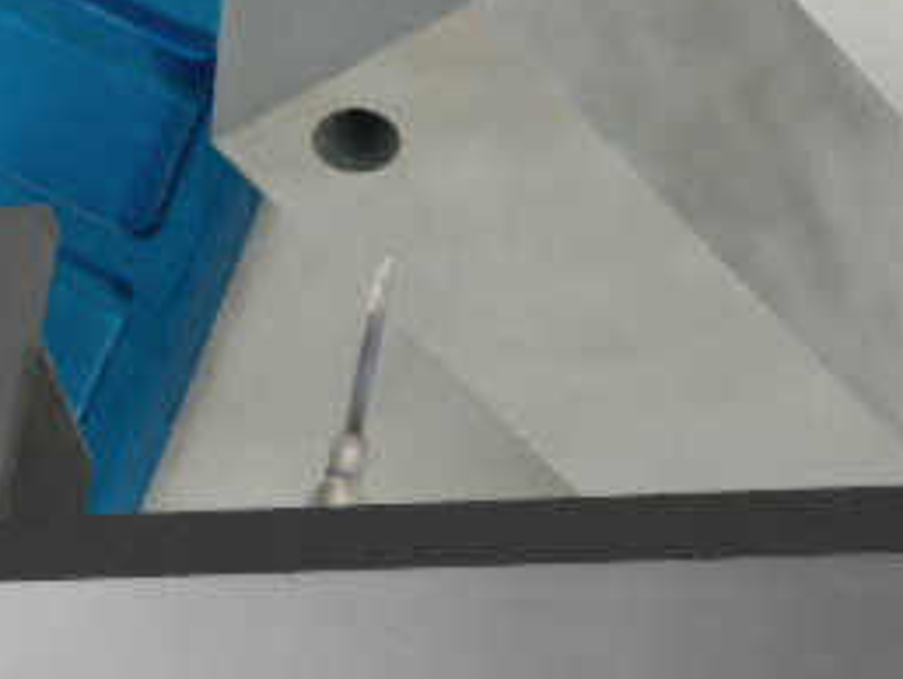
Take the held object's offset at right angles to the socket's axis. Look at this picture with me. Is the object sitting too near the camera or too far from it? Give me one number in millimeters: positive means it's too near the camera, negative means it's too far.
-3.2 mm
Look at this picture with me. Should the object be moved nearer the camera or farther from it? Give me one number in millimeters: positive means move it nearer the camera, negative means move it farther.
+3.2 mm
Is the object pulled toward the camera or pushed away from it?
pushed
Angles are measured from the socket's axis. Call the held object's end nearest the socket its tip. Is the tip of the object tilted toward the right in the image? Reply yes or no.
yes
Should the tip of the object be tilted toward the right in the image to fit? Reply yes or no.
no
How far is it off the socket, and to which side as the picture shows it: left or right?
2.9 mm to the right
